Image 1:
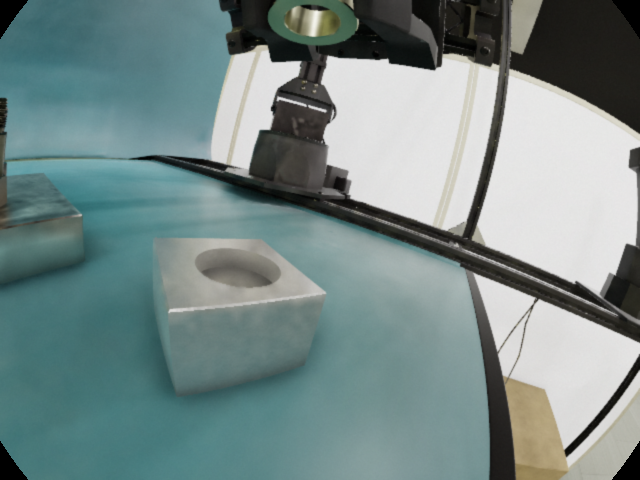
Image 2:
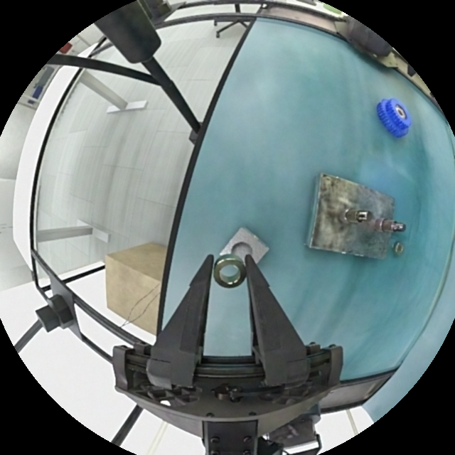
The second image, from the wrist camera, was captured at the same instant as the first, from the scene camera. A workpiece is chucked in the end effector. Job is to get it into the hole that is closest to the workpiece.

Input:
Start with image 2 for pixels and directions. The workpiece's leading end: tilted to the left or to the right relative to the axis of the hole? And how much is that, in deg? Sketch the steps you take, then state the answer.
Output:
Leading end at (229, 267)
10 mm back along its center line: (229, 273)
If it were straight, that would be at (227, 271)
The difference has a component of 2.2 px to the right
At about 1.32 px/mm, that's 2.2 / 1.32 = 1.7 mm
Its tail end leans asin(1.7 / 10) = 10° that way, so its leading end points to the left
=> Left, 10 degrees
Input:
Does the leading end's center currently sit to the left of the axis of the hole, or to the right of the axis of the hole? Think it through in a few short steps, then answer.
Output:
Leading end at (229, 267), hole at (241, 252)
Gap along the axis ≈ 74.3 mm
Pushed straight in, it lands at (236, 249)
Its miss has a component of 5.1 px to the left
Scale that way ≈ 0.81 px/mm
Offset = 5.1 / 0.81 = 6.3 mm
=> Left
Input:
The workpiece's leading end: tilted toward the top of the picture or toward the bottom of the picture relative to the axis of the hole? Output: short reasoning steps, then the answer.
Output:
Leading end at (229, 267)
10 mm back along its center line: (229, 273)
If it were straight, that would be at (227, 271)
The difference has a component of 1.2 px toward the bottom of the picture
At about 1.23 px/mm, that's 1.2 / 1.23 = 1.0 mm
Its tail end leans asin(1.0 / 10) = 6° that way, so its leading end points toward the top of the picture
=> Up
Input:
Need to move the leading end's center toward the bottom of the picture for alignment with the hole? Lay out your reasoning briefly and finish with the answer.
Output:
Leading end at (229, 267), hole at (241, 252)
Gap along the axis ≈ 74.3 mm
Pushed straight in, it lands at (236, 249)
Its miss has a component of 3.0 px toward the top of the picture
Scale that way ≈ 0.79 px/mm
Offset = 3.0 / 0.79 = 3.8 mm
=> Yes
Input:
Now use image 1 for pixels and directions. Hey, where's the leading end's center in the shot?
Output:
(312, 22)
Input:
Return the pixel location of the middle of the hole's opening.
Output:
(238, 265)
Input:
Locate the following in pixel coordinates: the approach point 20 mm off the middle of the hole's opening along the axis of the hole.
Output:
(248, 202)
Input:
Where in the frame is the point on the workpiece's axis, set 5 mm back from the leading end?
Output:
(314, 10)
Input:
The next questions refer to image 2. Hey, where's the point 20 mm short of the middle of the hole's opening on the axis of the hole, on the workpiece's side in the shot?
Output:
(240, 256)
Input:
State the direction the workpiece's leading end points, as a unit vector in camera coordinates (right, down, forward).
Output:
[-0.03, -0.17, 0.98]
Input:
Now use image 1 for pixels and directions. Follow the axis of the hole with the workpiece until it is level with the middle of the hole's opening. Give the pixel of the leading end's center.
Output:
(250, 276)
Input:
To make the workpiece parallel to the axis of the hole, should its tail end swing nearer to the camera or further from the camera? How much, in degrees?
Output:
Nearer, 9 degrees
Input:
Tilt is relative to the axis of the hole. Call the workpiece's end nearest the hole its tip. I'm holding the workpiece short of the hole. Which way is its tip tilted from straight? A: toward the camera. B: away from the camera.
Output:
A
